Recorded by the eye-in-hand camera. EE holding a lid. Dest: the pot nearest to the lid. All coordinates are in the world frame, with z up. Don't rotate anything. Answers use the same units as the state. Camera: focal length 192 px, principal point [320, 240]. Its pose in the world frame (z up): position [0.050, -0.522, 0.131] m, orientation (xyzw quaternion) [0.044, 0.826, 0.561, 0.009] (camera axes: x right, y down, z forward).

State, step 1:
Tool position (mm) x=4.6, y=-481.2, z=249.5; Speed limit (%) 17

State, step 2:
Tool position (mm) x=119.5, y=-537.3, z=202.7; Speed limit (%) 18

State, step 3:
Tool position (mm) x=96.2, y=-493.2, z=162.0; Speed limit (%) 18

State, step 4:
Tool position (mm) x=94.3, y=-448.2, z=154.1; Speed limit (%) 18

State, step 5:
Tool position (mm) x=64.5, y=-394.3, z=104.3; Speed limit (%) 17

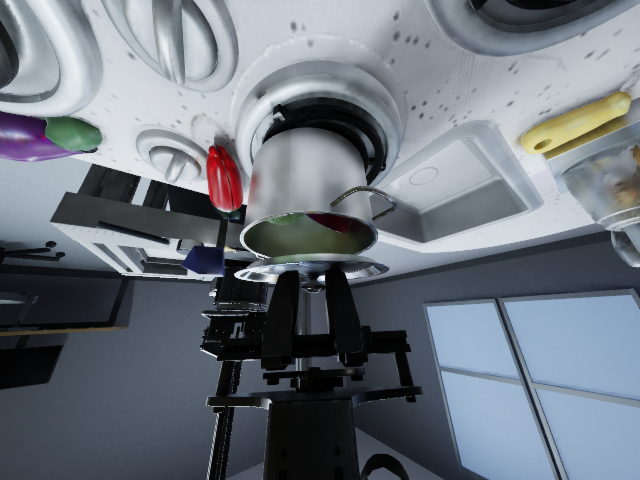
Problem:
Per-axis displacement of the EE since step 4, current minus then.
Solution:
x=-29.8, y=53.9, z=-49.8

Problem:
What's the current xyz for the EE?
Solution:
x=64.5, y=-394.3, z=104.3
